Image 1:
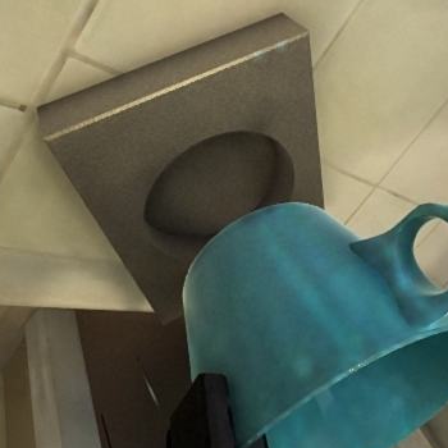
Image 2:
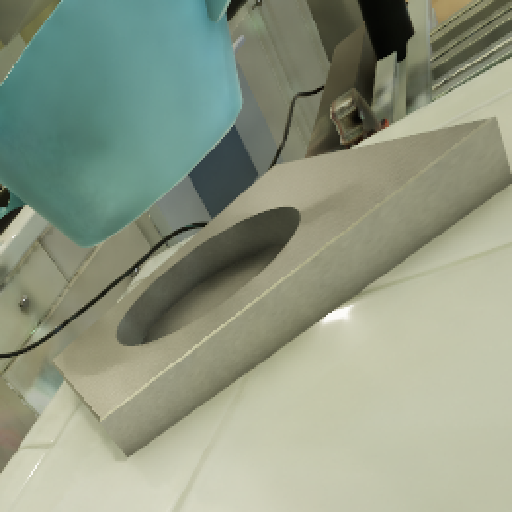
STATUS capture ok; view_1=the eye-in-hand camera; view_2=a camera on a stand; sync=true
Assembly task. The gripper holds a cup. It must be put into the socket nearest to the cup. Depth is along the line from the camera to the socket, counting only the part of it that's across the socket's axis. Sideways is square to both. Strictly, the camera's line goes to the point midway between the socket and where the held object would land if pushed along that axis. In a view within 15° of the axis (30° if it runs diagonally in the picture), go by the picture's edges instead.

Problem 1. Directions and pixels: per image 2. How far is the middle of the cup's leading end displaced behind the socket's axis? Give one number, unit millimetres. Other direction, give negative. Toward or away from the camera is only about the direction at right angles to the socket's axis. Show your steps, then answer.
Image 2: leading end at [154, 185], socket at [196, 280]
Image 1: leading end at [264, 265], socket at [225, 201]
Let g be the gap along the axis, d the offset away from image 2's camera, and s the offset to the right in image 2
s ≈ 4.1 mm
In image 2 it looks 42.1 mm out along the axis: 0.94 g + 0.35 d = 42.1
In image 1 it looks -0.3 mm across the axis (right is positive): -0.89 d + 0.45 s = -0.3
Solving: g = 43.9 mm, d = 2.4 mm
=> +2.4
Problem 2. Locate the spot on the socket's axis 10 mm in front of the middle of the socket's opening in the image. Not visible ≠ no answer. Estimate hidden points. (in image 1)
[234, 215]
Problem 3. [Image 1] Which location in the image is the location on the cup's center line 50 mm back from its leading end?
[333, 382]
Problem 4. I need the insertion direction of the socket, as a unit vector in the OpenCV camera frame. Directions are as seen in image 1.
[-0.44, -0.56, 0.70]
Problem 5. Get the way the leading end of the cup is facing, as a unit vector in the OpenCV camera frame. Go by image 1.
[-0.42, -0.56, 0.71]
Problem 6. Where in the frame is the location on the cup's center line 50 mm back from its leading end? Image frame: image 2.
[85, 69]
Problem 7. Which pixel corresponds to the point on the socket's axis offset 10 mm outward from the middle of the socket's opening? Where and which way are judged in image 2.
[185, 262]
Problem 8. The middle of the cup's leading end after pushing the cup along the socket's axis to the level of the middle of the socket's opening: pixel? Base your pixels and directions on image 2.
[204, 271]
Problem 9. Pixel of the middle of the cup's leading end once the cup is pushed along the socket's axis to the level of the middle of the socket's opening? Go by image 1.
[221, 196]
